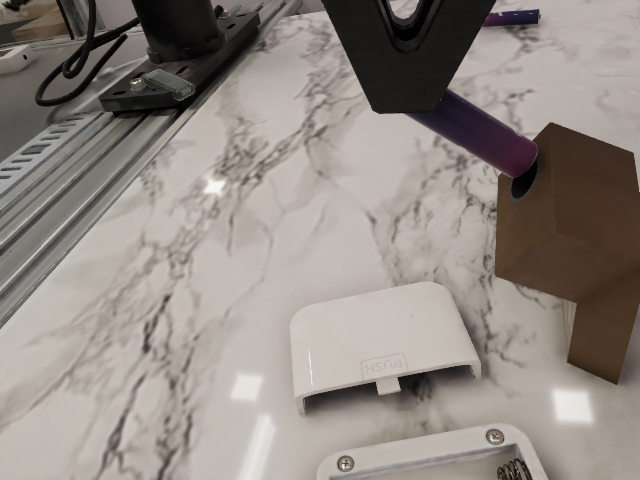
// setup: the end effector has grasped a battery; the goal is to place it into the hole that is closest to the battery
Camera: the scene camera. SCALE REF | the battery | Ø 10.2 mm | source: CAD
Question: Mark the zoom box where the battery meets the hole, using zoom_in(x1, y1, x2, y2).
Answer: zoom_in(360, 0, 610, 250)
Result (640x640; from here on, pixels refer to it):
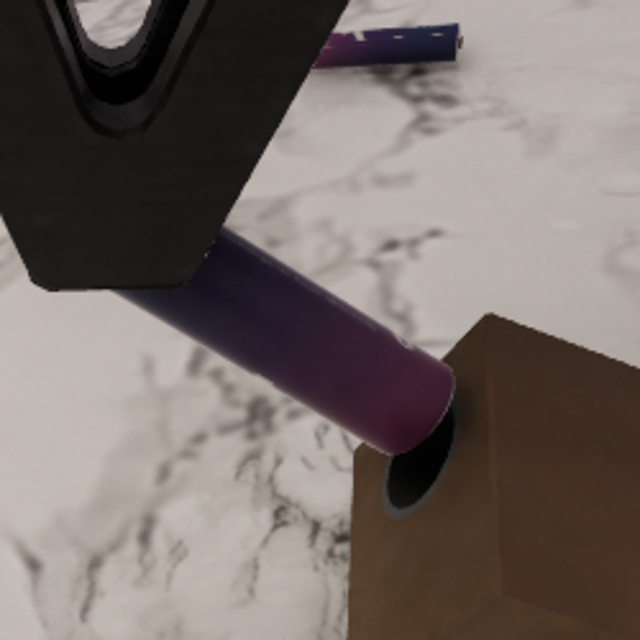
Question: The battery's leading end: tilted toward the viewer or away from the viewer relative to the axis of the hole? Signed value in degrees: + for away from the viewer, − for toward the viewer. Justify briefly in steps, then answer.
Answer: If it were straight, the battery would be seen about 66° from end-on
It's seen about 61° from end-on
Its back end leans 66 - 61 = 5° toward the viewer, so its leading end points away from the viewer
So: 5
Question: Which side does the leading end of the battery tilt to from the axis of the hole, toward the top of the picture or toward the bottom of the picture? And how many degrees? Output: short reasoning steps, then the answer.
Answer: Leading end at (419, 412)
20 mm back along its center line: (258, 314)
If it were straight, that would be at (235, 346)
The difference has a component of 37.1 px toward the top of the picture
At about 10.81 px/mm, that's 37.1 / 10.81 = 3.4 mm
Its back end leans asin(3.4 / 20) = 10° that way, so its leading end points toward the bottom of the picture
So: down, 10°
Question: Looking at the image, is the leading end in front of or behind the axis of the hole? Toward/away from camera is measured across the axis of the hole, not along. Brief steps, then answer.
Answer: Leading end at (419, 412), hole at (419, 454)
Gap along the axis ≈ 3.2 mm
Pushed straight in, it lands at (448, 423)
Its miss has a component of 12.9 px toward the viewer
Scale that way ≈ 4.38 px/mm
Offset = 12.9 / 4.38 = 2.9 mm
So: in front
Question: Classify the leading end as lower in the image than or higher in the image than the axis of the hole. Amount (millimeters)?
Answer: higher, 3.9 mm
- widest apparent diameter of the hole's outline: 117 px
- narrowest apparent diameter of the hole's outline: 49 px
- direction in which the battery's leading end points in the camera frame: [0.87, 0.43, 0.25]
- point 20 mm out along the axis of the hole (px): (241, 391)
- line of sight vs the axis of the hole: 65°
